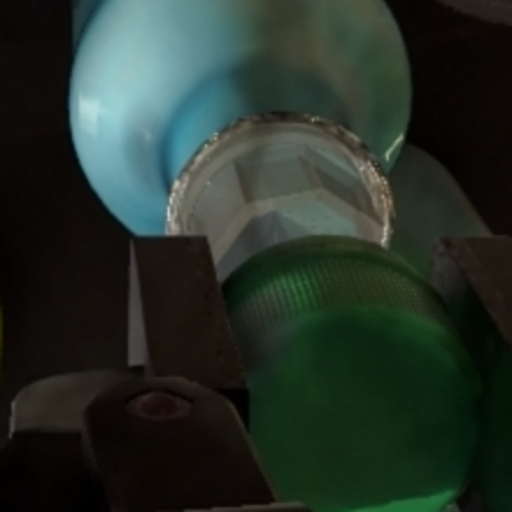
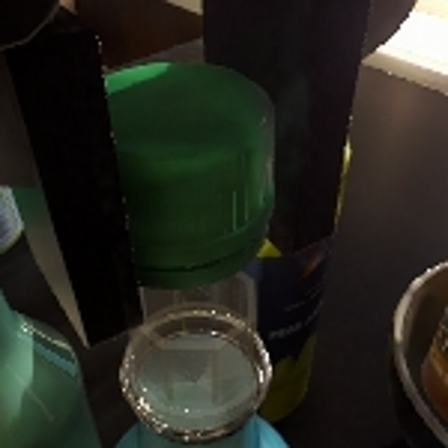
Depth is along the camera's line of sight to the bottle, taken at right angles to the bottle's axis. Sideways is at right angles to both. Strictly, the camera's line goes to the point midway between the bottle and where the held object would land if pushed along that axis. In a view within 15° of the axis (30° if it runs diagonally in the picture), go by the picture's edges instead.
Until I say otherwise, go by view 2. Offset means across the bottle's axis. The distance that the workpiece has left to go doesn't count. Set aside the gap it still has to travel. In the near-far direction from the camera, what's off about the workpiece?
It's too far from the camera.
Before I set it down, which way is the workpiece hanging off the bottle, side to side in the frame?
Left
